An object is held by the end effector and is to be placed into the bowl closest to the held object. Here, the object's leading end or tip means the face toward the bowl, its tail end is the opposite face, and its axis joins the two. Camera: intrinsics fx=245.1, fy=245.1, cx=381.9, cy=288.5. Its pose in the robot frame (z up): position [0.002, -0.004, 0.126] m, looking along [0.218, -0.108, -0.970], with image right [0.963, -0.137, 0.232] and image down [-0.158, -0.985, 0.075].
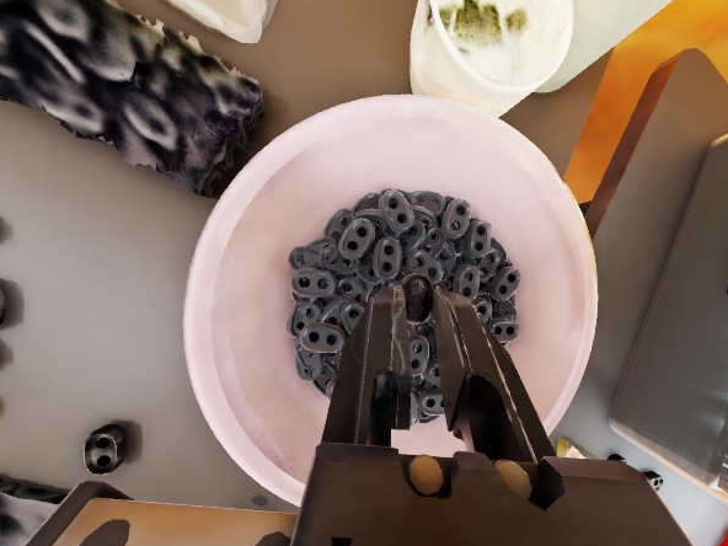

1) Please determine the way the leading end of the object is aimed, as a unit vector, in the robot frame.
[0.28, -0.04, -0.96]
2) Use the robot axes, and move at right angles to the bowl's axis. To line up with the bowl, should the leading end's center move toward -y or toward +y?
-y
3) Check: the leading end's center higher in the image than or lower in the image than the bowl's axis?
Higher
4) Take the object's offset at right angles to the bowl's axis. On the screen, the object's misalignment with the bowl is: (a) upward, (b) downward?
(a) upward
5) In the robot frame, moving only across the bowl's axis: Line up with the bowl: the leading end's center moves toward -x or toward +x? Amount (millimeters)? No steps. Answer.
9.1 mm +x
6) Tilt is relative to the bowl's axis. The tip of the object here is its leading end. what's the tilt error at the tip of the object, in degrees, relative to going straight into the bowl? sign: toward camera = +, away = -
-16°
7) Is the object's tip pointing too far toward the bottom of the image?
No
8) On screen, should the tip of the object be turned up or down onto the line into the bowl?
down
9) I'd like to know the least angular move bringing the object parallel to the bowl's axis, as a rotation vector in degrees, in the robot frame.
[2, 16, 0]
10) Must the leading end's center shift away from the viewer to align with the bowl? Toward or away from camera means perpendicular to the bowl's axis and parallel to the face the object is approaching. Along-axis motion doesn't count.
Yes
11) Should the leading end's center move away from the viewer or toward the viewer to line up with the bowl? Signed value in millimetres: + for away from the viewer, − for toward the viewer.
12.9
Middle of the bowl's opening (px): x=433, y=315
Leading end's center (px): x=415, y=297
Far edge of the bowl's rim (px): x=571, y=365
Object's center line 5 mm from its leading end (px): x=416, y=299
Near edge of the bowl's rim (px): x=229, y=242
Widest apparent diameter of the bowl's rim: 385 px
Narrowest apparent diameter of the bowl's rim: 355 px
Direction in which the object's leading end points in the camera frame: [0.05, -0.07, 1.00]
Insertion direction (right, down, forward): [-0.23, -0.07, 0.97]
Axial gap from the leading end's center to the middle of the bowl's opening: 4.4 mm
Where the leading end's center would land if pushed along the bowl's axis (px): x=412, y=296
